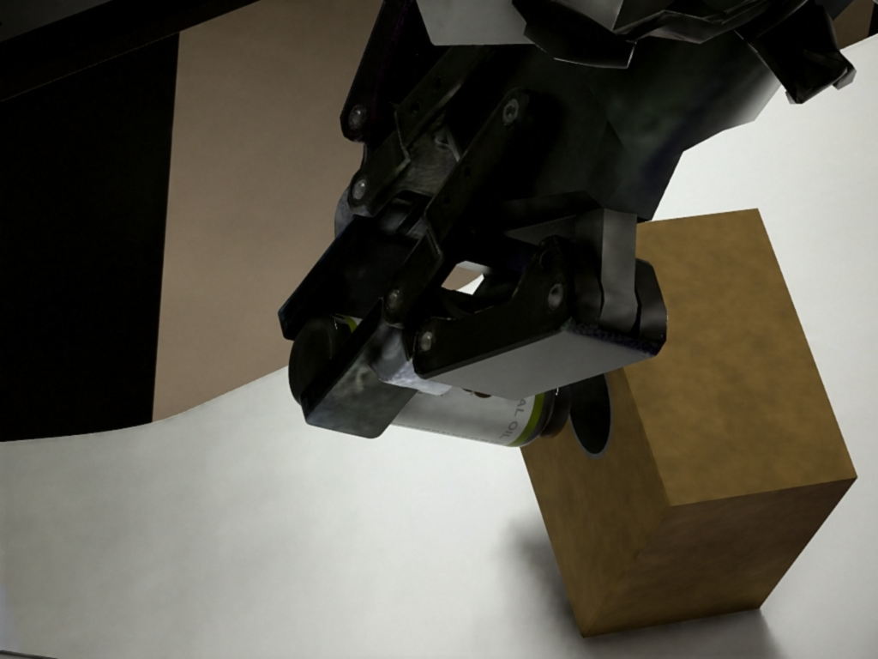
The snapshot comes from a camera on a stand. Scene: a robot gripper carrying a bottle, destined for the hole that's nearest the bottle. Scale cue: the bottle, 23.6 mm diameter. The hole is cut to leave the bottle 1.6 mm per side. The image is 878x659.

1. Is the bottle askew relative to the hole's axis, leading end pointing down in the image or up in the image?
Down
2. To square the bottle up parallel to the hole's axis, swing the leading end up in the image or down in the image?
Up
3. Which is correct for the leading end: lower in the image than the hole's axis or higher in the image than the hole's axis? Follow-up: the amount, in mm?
0 mm
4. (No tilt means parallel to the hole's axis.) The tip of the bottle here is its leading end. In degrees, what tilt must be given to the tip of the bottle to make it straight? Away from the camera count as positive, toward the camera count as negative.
-13°
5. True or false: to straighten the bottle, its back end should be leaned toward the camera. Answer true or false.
false
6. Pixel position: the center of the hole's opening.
(588,400)
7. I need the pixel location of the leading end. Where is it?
(552,406)
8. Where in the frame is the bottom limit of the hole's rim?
(595,454)
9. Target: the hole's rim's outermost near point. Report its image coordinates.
(609,397)
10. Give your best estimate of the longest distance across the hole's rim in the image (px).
108 px
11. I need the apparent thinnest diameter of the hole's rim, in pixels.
41 px
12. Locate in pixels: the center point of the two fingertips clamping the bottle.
(325,377)
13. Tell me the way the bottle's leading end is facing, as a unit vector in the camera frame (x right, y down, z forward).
[0.84, 0.17, 0.52]
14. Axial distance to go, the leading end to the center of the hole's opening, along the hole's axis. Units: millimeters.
9 mm
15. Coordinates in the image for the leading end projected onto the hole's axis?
(553,405)
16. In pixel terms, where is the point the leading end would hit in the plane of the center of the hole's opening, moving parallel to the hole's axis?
(587,401)
